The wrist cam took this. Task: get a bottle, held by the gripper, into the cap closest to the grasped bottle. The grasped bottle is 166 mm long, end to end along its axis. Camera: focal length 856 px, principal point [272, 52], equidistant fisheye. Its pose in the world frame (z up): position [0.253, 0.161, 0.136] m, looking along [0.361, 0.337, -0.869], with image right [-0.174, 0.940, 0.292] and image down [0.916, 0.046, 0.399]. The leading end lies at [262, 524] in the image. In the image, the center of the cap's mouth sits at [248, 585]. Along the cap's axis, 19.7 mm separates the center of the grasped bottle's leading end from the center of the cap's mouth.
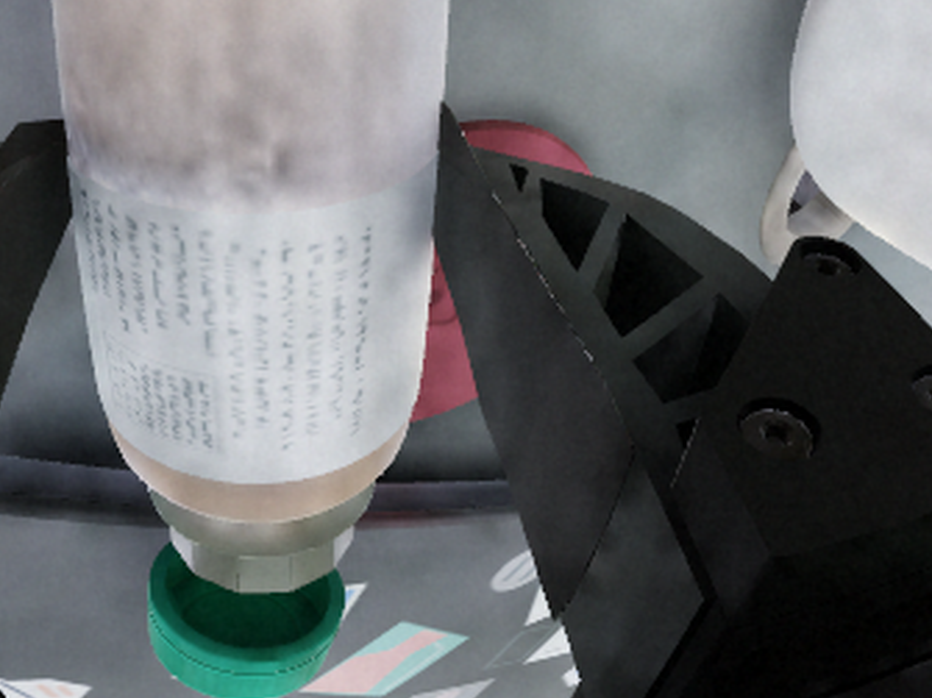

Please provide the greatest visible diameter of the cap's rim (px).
166 px

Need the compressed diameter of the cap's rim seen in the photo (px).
118 px

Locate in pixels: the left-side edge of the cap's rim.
[166, 569]

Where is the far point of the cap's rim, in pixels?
[259, 530]

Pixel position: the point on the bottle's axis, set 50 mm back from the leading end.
[256, 320]

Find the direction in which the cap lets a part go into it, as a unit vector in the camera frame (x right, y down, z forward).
[-0.13, 0.96, 0.24]

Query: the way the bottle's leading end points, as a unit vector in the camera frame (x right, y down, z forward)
[0.01, 0.95, 0.31]

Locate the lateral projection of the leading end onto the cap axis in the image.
[260, 522]

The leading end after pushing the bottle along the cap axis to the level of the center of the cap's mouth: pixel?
[249, 586]

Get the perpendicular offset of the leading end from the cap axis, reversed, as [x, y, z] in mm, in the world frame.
[0.0, -0.2, -0.4]

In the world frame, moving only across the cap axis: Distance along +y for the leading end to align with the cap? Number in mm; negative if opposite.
-0.2

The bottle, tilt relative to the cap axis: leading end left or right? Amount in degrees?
Right, 8°

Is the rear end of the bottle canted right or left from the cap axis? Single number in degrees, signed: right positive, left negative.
-8

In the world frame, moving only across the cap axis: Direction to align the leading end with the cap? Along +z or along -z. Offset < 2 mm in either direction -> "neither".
neither

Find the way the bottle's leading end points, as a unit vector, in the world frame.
[0.98, 0.16, 0.11]

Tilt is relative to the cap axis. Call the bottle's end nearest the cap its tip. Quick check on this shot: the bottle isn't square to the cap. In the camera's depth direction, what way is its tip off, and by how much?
Away from the camera, 5°

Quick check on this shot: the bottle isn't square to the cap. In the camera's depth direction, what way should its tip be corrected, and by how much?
Toward the camera, 5°
